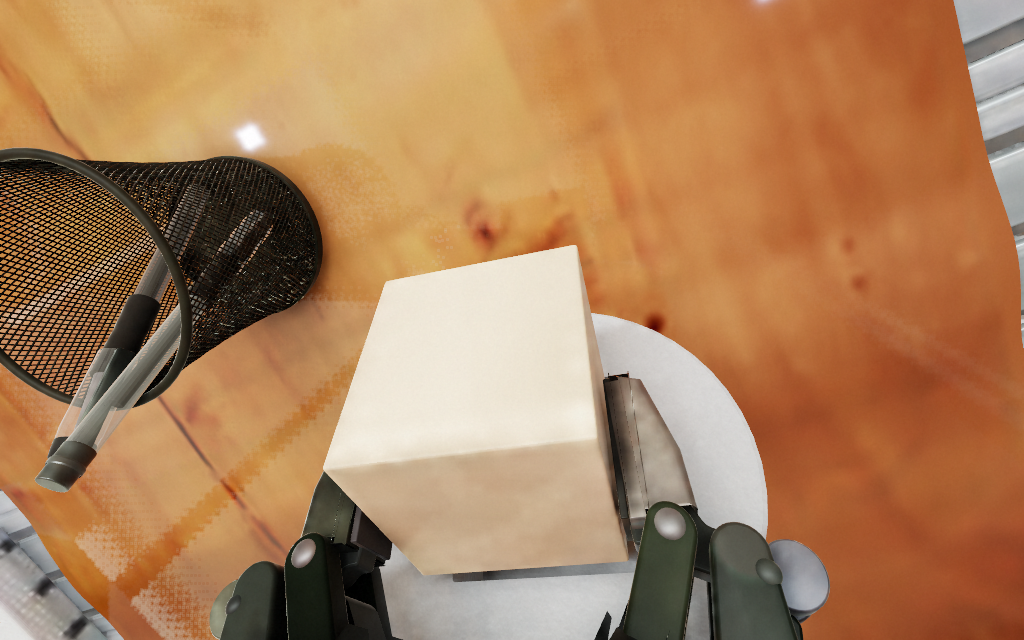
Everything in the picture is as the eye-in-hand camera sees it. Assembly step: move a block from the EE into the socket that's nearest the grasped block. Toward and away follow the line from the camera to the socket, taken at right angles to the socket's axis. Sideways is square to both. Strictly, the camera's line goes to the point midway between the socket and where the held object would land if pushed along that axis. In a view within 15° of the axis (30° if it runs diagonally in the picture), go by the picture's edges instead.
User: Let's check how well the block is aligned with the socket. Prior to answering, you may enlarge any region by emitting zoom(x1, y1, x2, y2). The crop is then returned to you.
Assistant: zoom(310, 210, 740, 640)
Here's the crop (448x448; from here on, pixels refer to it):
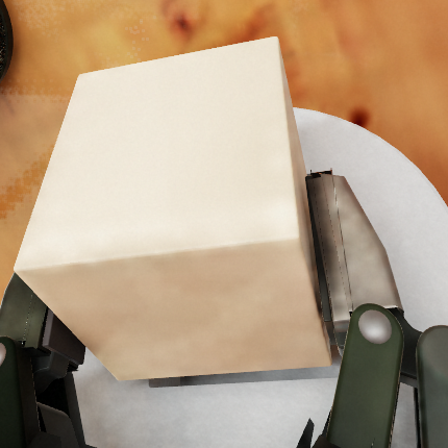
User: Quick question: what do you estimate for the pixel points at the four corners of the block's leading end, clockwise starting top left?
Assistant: (145, 197), (307, 174), (332, 366), (117, 382)
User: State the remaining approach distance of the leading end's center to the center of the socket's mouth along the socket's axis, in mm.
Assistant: 10 mm
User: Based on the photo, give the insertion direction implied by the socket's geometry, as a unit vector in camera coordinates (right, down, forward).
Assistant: [0.24, 0.60, 0.76]
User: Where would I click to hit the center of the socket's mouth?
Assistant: (244, 270)
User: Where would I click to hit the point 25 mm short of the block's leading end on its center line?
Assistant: (201, 219)
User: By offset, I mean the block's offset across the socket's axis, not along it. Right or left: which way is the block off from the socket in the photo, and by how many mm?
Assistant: Left, 5 mm
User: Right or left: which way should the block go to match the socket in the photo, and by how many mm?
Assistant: Right, 5 mm
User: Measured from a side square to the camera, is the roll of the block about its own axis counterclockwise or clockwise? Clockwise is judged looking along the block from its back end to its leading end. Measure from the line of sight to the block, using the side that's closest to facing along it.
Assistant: Clockwise
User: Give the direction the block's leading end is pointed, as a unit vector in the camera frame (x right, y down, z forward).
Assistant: [0.25, 0.71, 0.66]
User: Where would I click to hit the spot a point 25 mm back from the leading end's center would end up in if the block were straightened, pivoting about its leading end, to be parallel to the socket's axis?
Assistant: (201, 231)
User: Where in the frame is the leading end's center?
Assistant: (222, 266)
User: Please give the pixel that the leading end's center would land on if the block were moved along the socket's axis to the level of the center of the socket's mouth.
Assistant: (229, 278)
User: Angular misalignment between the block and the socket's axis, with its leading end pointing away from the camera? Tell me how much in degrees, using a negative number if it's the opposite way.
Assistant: -8.2
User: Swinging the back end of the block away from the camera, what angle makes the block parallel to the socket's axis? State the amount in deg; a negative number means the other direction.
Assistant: -8.2
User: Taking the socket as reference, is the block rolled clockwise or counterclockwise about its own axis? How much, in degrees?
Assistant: 0.4 degrees counterclockwise
